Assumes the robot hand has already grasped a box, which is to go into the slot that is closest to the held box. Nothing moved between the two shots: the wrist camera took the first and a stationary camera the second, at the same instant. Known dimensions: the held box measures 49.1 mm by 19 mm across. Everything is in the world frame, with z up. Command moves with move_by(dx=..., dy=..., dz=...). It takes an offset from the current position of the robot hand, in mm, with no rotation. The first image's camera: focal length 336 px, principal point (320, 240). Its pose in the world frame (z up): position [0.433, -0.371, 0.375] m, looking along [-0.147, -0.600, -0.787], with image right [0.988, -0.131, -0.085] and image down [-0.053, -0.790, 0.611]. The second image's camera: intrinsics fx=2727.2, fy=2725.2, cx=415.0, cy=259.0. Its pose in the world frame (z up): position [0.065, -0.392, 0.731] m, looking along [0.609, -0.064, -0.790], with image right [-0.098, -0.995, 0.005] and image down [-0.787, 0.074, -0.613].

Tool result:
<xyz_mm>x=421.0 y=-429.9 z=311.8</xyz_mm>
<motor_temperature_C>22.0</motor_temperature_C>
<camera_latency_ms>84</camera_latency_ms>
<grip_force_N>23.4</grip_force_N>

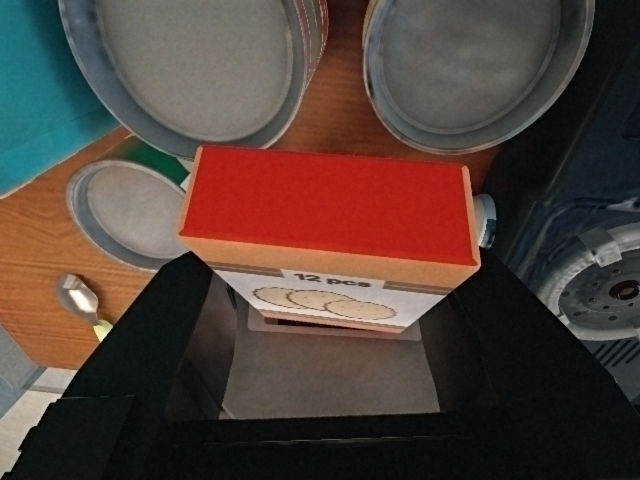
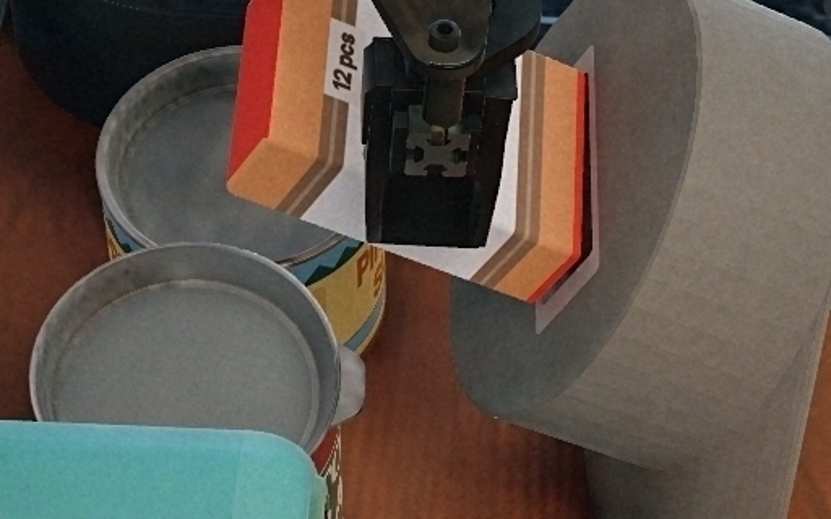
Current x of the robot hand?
421.0 mm

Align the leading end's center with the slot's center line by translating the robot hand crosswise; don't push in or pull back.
move_by(dx=0.1, dy=-0.2, dz=0.4)
